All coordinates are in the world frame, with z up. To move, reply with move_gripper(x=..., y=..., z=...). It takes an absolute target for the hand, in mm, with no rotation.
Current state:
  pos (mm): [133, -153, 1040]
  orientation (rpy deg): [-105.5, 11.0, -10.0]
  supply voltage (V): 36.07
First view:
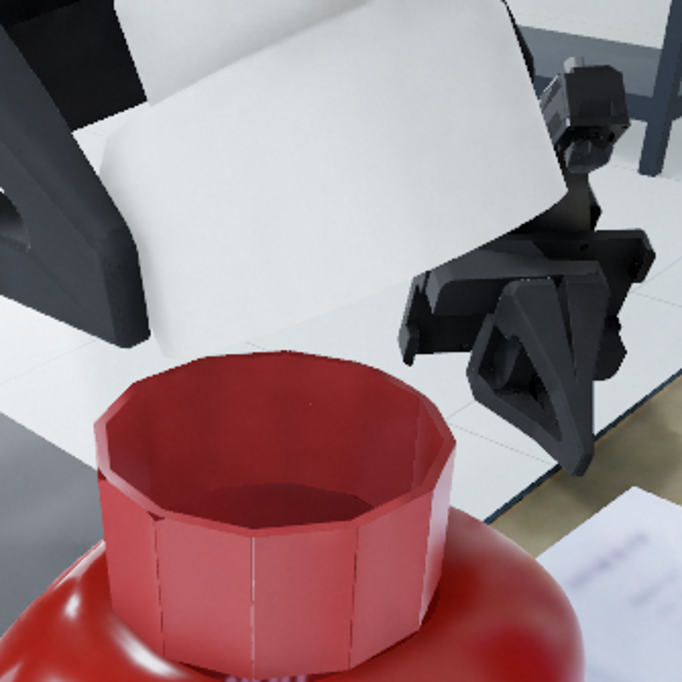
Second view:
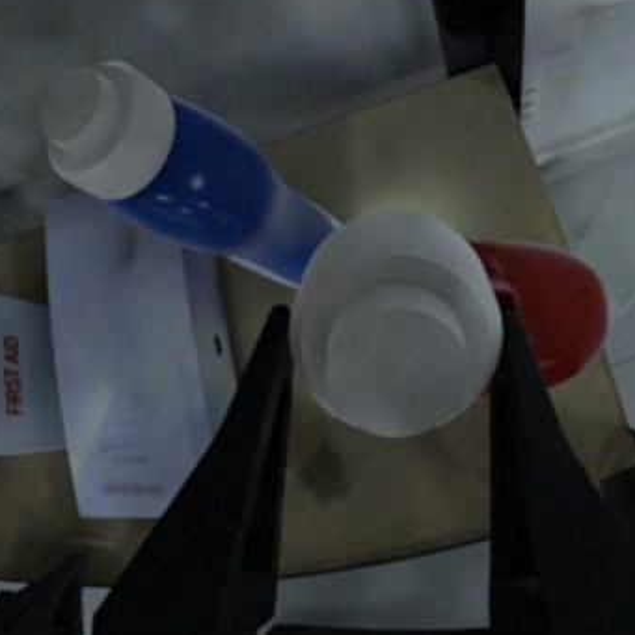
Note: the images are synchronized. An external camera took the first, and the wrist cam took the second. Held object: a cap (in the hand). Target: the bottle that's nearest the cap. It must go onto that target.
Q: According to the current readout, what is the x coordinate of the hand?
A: 133 mm
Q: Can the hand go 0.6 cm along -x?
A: move_gripper(x=127, y=-153, z=1040)
